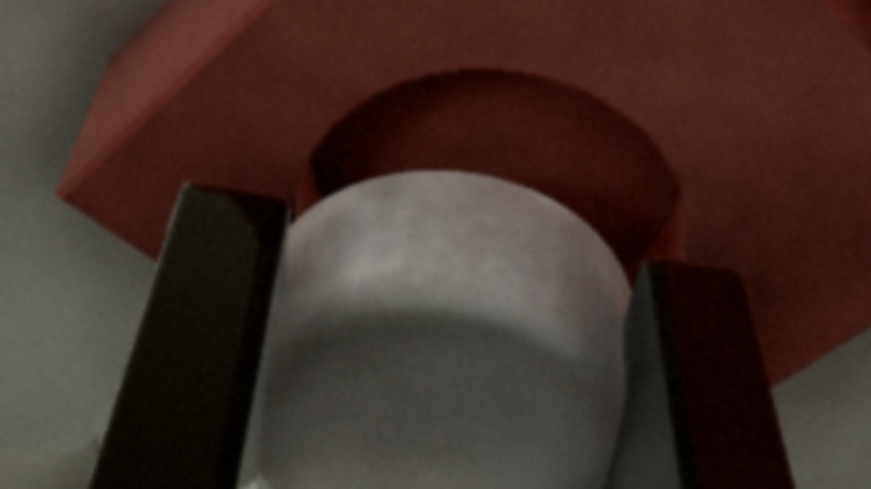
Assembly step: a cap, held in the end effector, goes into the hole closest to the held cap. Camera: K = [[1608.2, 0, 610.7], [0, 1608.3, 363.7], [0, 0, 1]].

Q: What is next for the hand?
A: Move the cap 3 mm right and 4 mm toward the camera. Then guide it straight in.
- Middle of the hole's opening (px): [491, 232]
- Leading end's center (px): [448, 318]
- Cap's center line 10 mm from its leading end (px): [437, 415]
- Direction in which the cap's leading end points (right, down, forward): [0.01, -0.70, 0.72]
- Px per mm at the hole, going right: 13.5
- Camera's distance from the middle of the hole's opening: 12.1 cm
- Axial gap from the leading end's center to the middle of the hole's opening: 5 mm
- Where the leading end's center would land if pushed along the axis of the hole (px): [453, 271]
